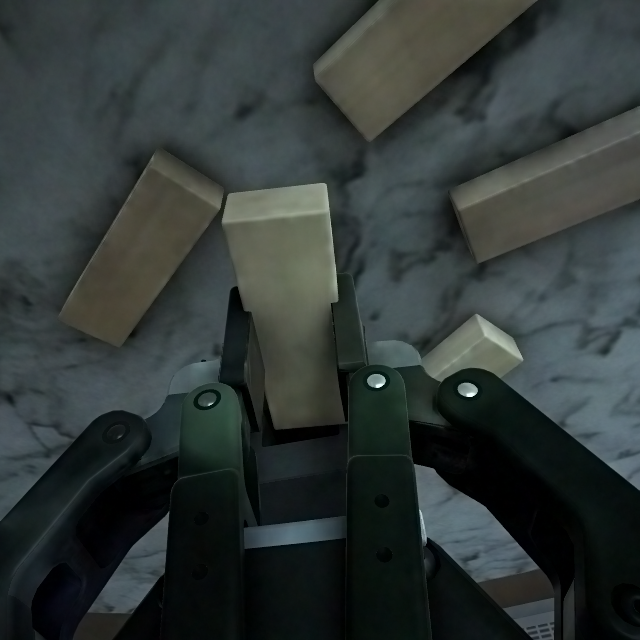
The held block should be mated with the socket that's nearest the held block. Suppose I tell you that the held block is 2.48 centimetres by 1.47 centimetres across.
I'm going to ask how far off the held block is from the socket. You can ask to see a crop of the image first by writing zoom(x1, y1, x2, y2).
zoom(150, 150, 480, 480)
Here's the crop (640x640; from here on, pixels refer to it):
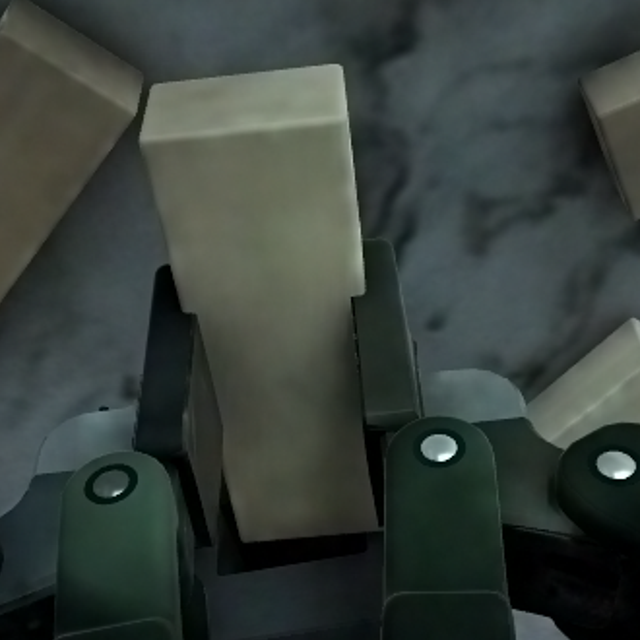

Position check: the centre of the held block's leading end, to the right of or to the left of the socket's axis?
Right

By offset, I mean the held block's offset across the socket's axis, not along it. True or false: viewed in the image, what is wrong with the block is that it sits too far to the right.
True

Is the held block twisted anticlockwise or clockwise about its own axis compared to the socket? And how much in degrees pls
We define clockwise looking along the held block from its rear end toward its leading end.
1 deg clockwise

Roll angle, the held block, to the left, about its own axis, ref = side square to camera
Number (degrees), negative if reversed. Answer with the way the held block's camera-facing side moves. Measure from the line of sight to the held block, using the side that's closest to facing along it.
7

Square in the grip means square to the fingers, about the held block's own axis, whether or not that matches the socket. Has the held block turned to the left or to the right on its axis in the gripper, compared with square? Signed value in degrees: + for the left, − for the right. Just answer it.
1

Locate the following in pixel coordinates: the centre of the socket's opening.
[290, 527]

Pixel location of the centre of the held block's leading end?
[315, 504]

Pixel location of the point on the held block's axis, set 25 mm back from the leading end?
[296, 397]

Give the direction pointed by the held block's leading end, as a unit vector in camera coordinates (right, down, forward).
[0.11, 0.76, 0.64]

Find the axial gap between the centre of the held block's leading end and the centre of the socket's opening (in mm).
4.1

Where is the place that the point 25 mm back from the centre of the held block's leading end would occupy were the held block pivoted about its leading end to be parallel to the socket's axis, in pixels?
[280, 400]

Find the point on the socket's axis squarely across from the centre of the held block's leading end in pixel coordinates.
[285, 512]

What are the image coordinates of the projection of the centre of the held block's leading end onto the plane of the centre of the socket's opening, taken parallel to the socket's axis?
[320, 519]
